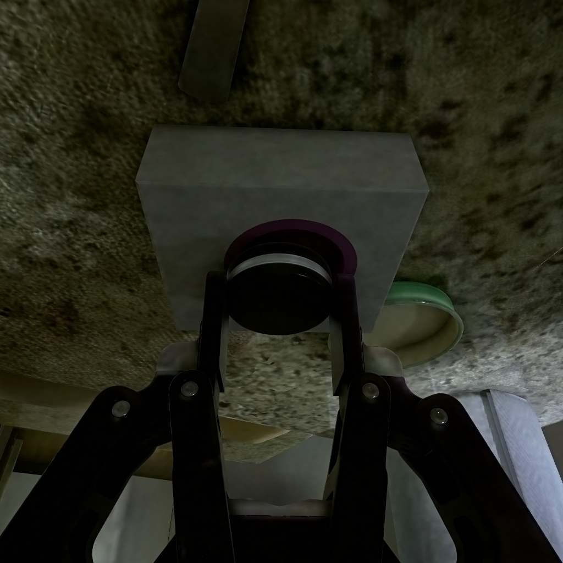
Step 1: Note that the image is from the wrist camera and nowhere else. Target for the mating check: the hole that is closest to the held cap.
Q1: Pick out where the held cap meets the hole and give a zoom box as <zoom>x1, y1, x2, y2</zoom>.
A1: <zoom>180, 140, 430, 390</zoom>
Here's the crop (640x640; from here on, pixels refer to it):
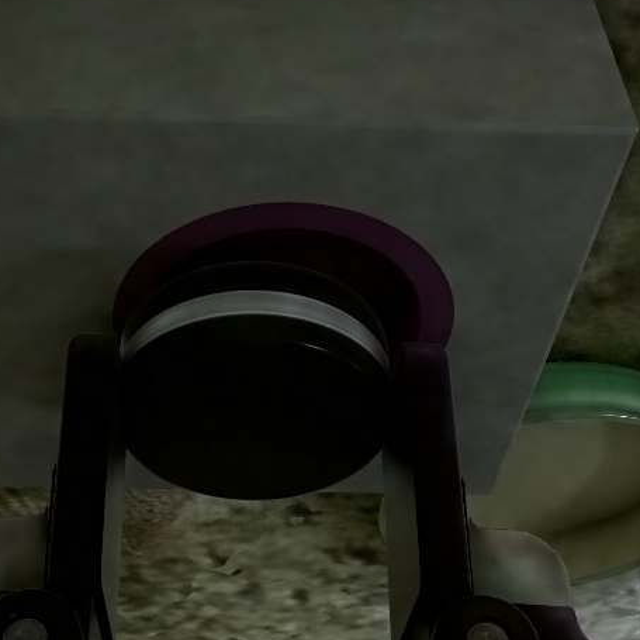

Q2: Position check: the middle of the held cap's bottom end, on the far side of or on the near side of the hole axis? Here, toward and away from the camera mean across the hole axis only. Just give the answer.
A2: Far side

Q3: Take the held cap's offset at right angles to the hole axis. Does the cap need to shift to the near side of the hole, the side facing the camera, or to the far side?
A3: near
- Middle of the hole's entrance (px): (283, 328)
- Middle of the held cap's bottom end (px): (254, 352)
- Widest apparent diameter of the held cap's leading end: 266 px
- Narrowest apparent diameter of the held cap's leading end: 171 px
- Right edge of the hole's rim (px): (421, 325)
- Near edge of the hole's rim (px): (283, 228)
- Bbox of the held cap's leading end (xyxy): [121, 259, 387, 429]
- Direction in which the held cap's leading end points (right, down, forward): [0.00, -0.77, 0.64]
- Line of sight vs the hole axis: 49°
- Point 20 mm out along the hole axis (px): (286, 438)
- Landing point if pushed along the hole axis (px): (254, 340)
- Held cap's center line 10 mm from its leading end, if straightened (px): (254, 406)
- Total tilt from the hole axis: 1°
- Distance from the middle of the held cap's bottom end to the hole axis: 5.2 mm
